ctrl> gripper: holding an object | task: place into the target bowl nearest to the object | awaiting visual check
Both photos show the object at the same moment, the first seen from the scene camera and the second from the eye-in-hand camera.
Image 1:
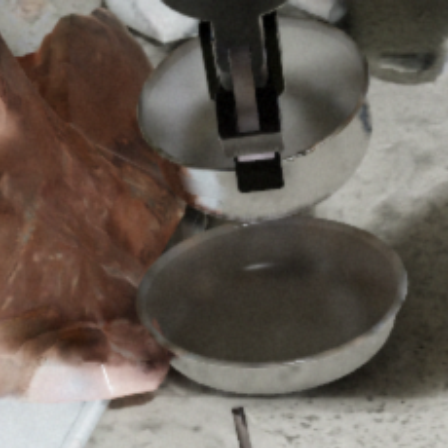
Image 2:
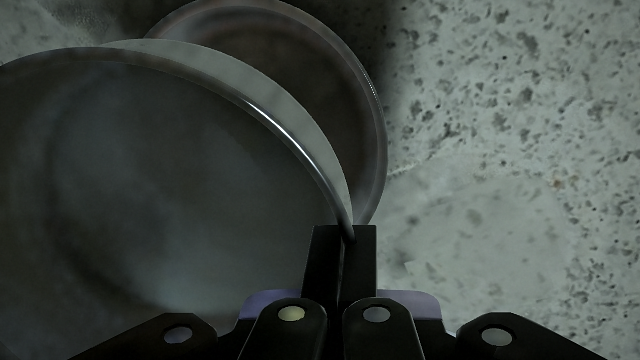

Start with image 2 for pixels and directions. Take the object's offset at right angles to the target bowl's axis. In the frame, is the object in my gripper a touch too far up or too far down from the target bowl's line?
up

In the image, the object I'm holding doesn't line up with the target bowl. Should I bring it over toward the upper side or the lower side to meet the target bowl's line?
lower

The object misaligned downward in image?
No

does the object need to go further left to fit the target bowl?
yes

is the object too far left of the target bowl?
no

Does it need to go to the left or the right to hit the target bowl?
left

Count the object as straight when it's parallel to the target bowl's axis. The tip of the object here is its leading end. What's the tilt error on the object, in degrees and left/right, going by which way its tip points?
9° left

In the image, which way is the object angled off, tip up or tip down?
Tip up

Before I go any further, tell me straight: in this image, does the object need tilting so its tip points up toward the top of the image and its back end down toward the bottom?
No

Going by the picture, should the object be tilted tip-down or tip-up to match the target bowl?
tip-down
